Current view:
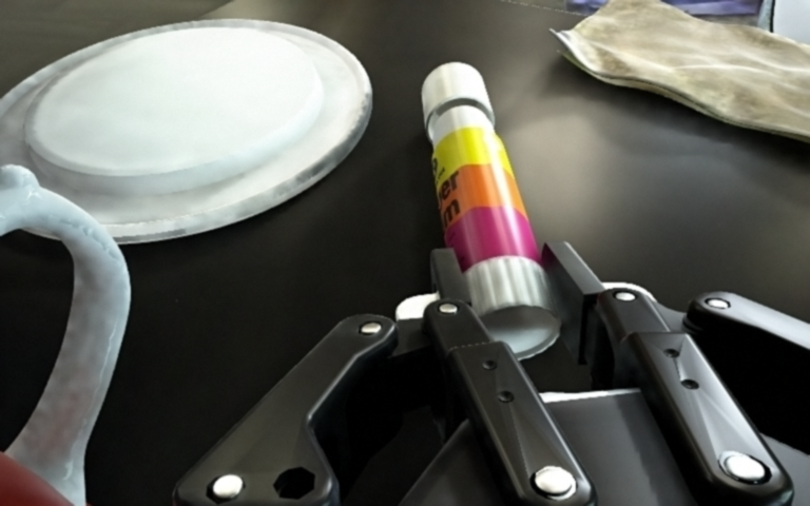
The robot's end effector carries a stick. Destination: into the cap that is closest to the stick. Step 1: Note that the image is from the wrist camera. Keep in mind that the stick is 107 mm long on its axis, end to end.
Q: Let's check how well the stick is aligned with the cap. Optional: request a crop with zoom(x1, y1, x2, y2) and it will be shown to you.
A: zoom(330, 30, 630, 330)
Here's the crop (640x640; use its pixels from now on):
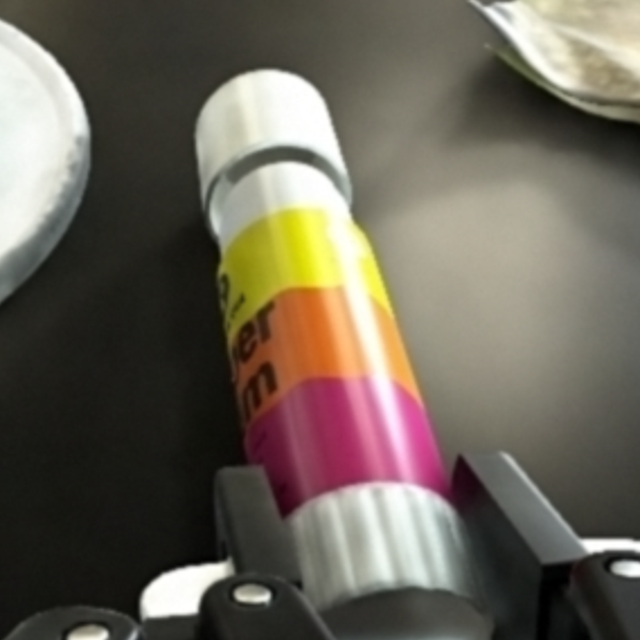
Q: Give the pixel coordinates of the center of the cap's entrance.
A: [277, 206]
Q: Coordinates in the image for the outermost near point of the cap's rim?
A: [265, 147]
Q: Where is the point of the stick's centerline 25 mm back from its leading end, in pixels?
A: [298, 288]
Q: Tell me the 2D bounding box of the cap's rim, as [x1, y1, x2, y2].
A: [209, 145, 346, 261]
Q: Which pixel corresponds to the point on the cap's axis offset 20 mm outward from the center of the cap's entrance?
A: [289, 264]
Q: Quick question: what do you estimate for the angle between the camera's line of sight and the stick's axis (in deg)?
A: 35°
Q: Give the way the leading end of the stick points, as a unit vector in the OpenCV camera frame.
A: [-0.07, -0.72, 0.69]
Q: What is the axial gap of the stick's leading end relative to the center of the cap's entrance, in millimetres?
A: 6 mm
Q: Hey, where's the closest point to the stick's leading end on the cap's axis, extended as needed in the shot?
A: [280, 222]
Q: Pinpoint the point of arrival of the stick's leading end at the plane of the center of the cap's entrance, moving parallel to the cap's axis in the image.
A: [276, 197]
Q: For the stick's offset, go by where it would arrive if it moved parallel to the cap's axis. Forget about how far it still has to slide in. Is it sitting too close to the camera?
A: Yes
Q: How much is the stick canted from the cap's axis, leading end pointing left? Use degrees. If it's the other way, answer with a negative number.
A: 1
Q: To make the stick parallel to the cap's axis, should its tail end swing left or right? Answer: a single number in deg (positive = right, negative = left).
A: -1
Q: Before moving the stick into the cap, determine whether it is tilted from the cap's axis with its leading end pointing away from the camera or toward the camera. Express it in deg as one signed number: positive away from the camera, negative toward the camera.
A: 0
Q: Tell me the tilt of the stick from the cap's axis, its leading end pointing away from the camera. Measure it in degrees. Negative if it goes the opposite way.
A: 0
